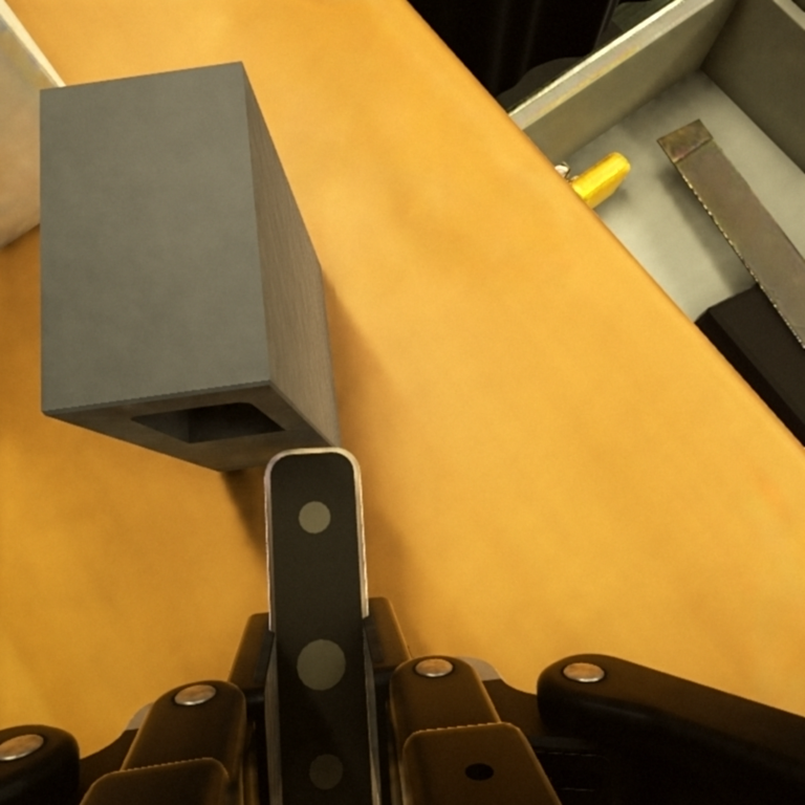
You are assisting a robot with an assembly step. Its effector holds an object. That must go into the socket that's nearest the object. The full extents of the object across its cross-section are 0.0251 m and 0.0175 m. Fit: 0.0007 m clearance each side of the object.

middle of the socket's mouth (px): (215, 424)
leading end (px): (312, 451)
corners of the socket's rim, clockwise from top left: (123, 417), (247, 400), (286, 430), (189, 443)
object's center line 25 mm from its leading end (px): (318, 578)
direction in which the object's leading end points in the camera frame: [-0.07, -0.99, 0.14]
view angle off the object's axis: 86°
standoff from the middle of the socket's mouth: 3.5 mm
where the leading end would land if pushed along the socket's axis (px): (311, 434)
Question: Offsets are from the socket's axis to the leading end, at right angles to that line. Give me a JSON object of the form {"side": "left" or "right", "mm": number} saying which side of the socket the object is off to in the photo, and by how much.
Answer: {"side": "right", "mm": 17.2}
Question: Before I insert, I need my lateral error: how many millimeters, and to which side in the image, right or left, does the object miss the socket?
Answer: 17.2 mm, right
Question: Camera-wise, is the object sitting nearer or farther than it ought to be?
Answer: farther
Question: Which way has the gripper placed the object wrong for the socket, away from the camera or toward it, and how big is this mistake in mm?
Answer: Away from the camera, 17.2 mm.
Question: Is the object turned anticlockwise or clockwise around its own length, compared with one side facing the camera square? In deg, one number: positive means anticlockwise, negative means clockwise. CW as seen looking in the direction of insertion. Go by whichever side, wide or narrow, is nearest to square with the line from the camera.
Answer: 1
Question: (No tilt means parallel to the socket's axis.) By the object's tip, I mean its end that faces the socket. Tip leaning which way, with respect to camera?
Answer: Toward the camera.
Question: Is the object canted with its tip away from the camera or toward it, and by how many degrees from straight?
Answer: Tip toward the camera, 6°
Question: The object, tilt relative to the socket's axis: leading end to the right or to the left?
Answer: right
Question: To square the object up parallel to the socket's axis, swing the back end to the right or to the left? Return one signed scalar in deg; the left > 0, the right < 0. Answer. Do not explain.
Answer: -3
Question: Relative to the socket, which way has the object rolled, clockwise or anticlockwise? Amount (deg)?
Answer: 9° clockwise
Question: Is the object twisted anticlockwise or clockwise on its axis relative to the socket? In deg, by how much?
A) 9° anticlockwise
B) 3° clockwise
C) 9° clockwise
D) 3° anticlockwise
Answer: C
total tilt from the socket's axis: 6°
